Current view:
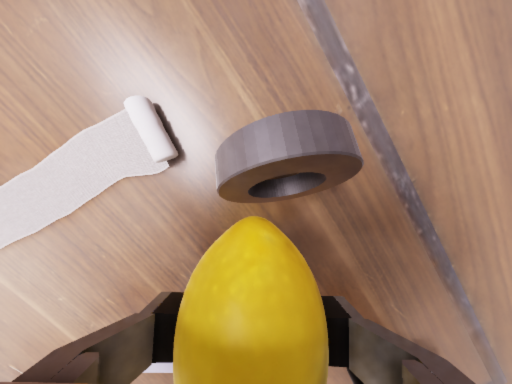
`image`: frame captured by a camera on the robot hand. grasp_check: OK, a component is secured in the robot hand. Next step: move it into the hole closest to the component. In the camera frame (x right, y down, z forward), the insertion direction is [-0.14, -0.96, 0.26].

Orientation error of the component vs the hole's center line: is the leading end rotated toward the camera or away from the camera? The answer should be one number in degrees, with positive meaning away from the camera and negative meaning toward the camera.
-11
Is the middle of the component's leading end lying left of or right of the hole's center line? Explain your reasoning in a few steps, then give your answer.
Leading end at (254, 216), hole at (285, 187)
Gap along the axis ≈ 10.4 mm
Pushed straight in, it lands at (251, 193)
Its miss has a component of 34.8 px left
Scale that way ≈ 2.2 px/mm
Offset = 34.8 / 2.2 = 15.8 mm
=> left
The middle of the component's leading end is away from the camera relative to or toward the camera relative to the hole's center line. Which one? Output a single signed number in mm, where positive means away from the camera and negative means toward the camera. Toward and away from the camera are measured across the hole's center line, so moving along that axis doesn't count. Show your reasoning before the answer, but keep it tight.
Leading end at (254, 216), hole at (285, 187)
Gap along the axis ≈ 10.4 mm
Pushed straight in, it lands at (251, 193)
Its miss has a component of 0.4 px away from the camera
Scale that way ≈ 0.56 px/mm
Offset = 0.4 / 0.56 = 0.7 mm
=> 0.7
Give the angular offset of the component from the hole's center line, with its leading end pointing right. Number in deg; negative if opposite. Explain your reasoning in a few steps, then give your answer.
Leading end at (254, 216)
50 mm back along its center line: (252, 333)
If it were straight, that would be at (273, 353)
The difference has a component of 22.3 px left
At about 2.5 px/mm, that's 22.3 / 2.5 = 8.9 mm
Its tail end leans asin(8.9 / 50) = 10° that way, so its leading end points right
=> 10
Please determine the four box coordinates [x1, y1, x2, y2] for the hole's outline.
[248, 172, 326, 197]
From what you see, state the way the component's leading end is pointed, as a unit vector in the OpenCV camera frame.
[0.02, -1.00, 0.05]
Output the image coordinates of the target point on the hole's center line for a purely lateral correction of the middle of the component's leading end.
(290, 210)
